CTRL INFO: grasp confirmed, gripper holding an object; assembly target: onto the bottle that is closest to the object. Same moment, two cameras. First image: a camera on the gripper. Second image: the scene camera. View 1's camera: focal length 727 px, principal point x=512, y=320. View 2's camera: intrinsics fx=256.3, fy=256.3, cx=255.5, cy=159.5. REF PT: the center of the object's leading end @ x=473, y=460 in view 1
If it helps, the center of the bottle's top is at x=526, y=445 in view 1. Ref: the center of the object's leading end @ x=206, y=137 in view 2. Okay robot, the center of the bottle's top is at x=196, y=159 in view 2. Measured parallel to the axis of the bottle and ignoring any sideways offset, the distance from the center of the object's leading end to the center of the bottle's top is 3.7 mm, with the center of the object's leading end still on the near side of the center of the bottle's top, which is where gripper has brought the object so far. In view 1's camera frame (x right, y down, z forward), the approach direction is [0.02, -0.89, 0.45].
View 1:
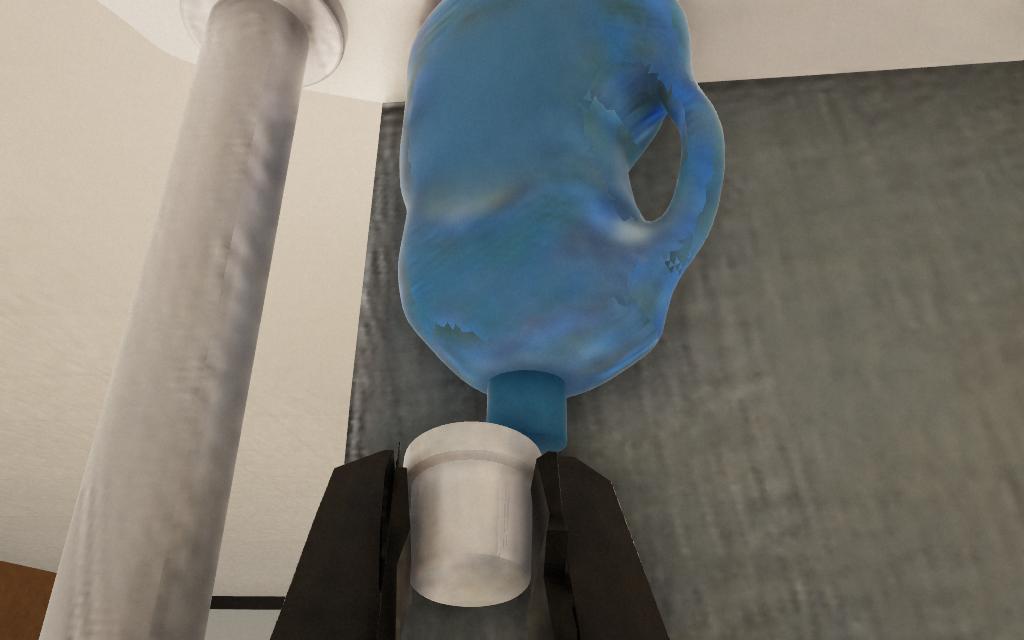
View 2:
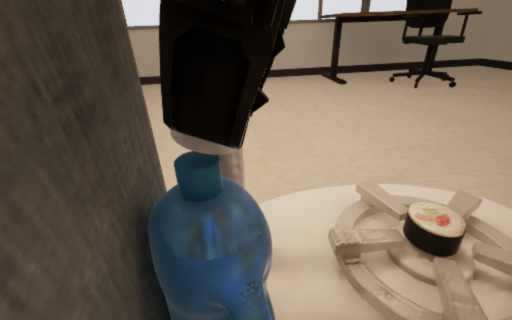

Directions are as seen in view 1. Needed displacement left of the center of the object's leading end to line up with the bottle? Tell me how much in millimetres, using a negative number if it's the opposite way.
-9.8
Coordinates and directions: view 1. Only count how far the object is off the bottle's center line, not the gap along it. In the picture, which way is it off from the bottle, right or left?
left
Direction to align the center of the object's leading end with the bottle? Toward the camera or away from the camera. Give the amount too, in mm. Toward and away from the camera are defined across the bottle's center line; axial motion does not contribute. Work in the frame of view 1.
Away, 2.0 mm
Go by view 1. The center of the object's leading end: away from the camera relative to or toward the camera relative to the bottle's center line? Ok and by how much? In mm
Toward, 2.0 mm
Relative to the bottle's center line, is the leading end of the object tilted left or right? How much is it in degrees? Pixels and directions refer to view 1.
Left, 1°
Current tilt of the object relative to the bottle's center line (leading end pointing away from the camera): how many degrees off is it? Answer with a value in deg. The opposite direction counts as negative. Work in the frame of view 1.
17
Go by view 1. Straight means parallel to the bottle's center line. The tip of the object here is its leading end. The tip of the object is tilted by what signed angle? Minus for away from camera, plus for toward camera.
-17°
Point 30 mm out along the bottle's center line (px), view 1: x=525, y=615
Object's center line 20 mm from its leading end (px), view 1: x=470, y=563
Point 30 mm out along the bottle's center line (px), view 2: x=182, y=66
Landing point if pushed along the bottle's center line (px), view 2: x=207, y=146
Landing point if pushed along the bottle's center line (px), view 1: x=474, y=441
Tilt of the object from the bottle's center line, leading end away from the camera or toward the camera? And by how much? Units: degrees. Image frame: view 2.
Away, 5°
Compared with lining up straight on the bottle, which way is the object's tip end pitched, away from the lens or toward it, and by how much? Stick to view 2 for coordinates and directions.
Away from the lens, 5°
